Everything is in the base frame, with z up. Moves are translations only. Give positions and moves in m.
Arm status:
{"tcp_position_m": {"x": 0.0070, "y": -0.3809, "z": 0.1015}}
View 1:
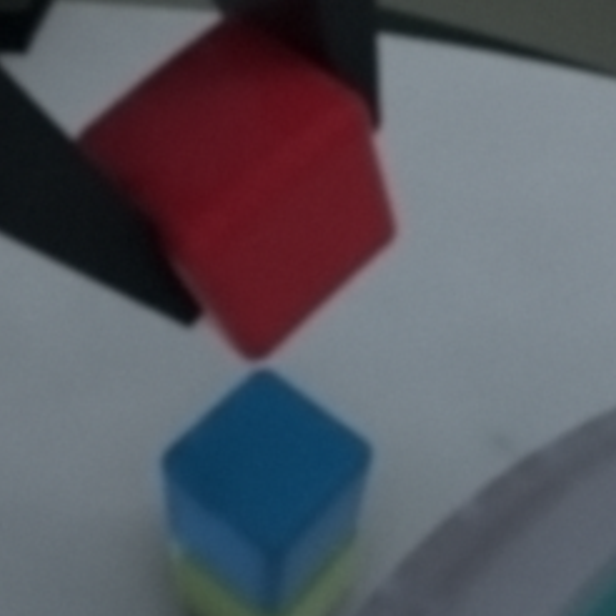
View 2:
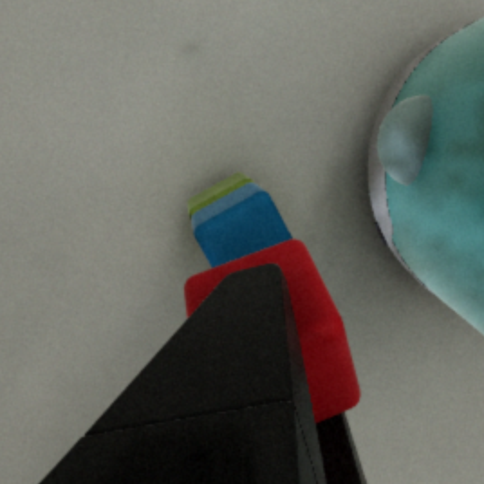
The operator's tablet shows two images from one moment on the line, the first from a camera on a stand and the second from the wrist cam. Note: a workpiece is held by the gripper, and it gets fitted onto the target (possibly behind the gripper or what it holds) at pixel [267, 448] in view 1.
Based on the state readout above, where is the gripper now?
{"x": 0.0070, "y": -0.3809, "z": 0.1015}

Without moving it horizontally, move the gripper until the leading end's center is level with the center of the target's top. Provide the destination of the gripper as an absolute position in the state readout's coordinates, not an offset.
{"x": 0.0070, "y": -0.3809, "z": 0.0633}

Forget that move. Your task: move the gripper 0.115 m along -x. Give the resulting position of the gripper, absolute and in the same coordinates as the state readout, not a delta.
{"x": -0.1080, "y": -0.3809, "z": 0.1015}
